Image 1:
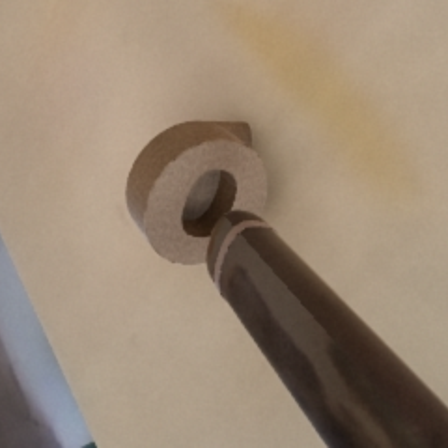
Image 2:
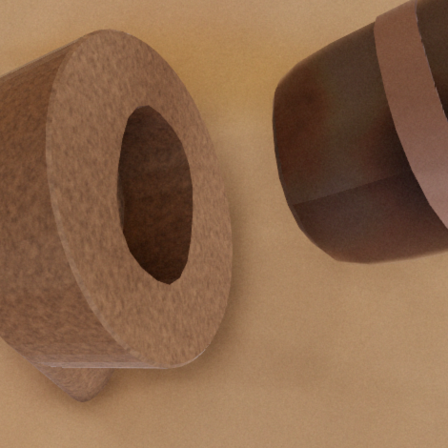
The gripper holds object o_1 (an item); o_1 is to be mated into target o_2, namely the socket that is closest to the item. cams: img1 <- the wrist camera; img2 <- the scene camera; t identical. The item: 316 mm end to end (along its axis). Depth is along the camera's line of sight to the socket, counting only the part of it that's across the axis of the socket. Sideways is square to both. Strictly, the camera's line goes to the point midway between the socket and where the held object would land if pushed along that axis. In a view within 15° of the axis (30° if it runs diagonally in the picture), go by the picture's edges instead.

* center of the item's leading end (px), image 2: [308, 168]
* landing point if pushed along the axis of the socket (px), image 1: [202, 211]
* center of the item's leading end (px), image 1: [231, 242]
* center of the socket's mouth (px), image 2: [158, 191]
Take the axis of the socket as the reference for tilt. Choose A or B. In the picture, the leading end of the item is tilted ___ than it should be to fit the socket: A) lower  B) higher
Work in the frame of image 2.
A
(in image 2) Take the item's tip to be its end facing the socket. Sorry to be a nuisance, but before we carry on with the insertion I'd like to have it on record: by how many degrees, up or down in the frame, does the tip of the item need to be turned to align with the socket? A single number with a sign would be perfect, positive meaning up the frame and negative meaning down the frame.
+8°
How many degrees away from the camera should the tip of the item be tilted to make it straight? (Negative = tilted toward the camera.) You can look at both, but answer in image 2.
-5°
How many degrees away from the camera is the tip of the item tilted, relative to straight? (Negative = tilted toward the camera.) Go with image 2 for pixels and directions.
5°
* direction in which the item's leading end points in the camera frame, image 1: [-0.37, -0.19, 0.91]
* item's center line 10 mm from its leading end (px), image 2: [385, 141]
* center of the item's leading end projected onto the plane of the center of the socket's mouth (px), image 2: [149, 202]
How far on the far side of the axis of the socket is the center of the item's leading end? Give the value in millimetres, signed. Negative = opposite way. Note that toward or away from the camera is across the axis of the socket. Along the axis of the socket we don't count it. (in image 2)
-4.2
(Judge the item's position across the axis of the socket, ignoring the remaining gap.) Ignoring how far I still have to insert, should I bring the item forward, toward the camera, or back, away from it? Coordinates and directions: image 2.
I should bring it back.
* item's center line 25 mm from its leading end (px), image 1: [257, 273]
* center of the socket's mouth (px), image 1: [209, 204]
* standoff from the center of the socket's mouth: 25.9 mm
